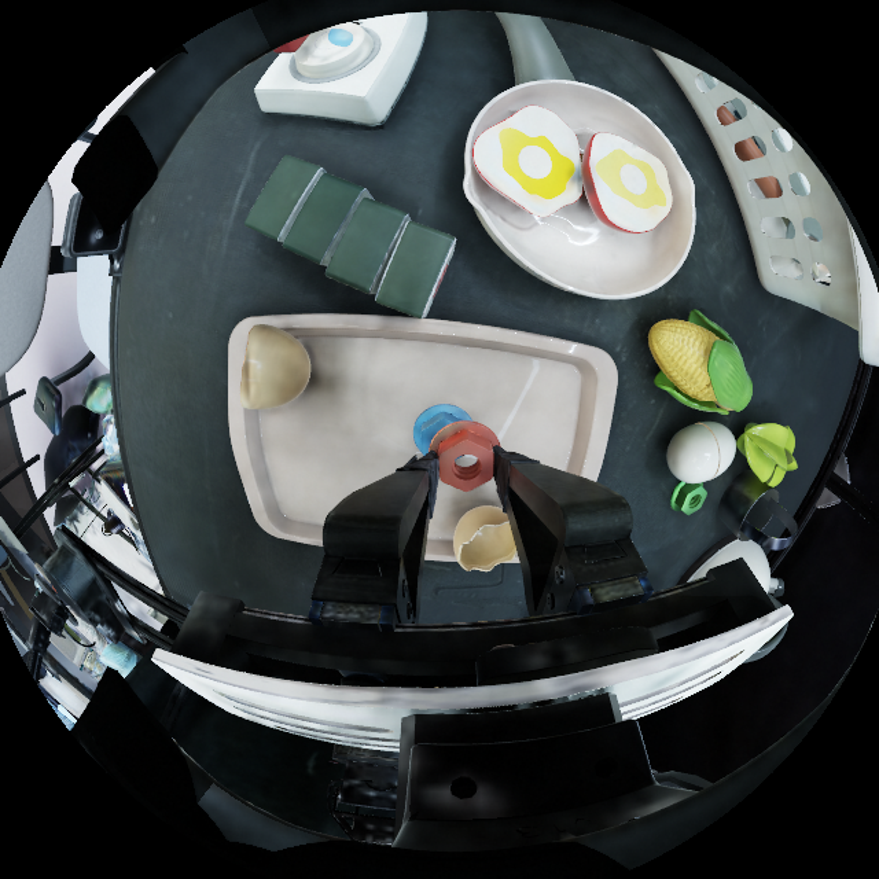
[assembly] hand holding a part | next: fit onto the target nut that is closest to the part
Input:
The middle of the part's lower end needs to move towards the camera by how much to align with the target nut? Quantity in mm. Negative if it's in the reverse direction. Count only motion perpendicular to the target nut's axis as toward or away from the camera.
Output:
-0.8
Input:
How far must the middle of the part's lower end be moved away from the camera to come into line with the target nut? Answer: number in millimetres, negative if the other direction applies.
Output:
+0.8
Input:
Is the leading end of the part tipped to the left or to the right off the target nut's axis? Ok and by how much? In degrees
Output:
1 deg right
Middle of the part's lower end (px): [465, 453]
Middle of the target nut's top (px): [444, 443]
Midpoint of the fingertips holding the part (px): [465, 456]
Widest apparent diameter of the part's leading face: 72 px
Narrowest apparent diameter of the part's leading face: 63 px
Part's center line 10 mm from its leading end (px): [466, 464]
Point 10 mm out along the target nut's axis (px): [444, 451]
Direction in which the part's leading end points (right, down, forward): [0.02, -0.44, 0.90]
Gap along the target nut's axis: 14.9 mm
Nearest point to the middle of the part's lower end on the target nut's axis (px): [444, 456]
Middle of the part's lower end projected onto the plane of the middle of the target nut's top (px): [463, 440]
